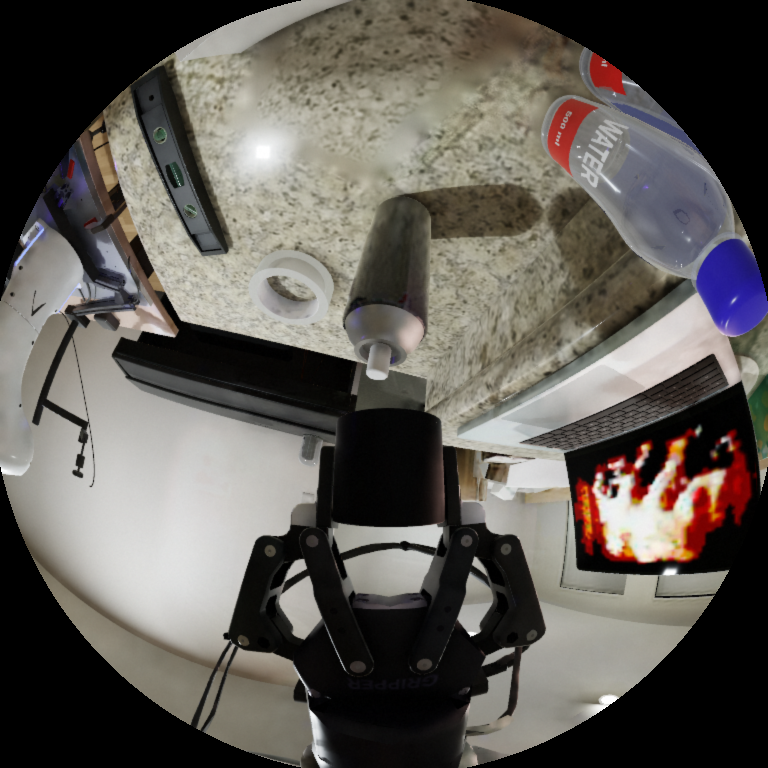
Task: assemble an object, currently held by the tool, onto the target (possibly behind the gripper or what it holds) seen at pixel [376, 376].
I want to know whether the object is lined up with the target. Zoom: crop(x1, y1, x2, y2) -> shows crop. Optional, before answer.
crop(270, 340, 460, 530)
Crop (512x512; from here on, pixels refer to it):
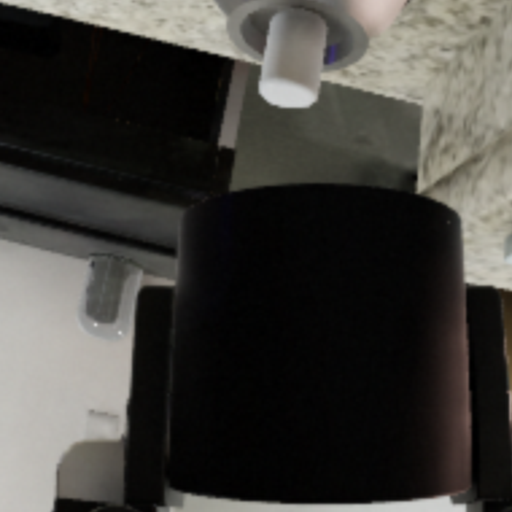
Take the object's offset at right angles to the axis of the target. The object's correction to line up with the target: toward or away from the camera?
Away
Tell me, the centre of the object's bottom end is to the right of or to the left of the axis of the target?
Right
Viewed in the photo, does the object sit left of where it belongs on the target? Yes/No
No
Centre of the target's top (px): x=287, y=97
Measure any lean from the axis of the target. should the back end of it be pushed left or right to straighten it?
left
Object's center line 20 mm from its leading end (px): x=319, y=338
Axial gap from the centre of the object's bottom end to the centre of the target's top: 26.8 mm
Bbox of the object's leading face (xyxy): [180, 182, 462, 262]
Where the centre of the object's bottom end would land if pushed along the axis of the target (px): x=337, y=98
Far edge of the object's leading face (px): x=311, y=262
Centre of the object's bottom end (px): x=320, y=229
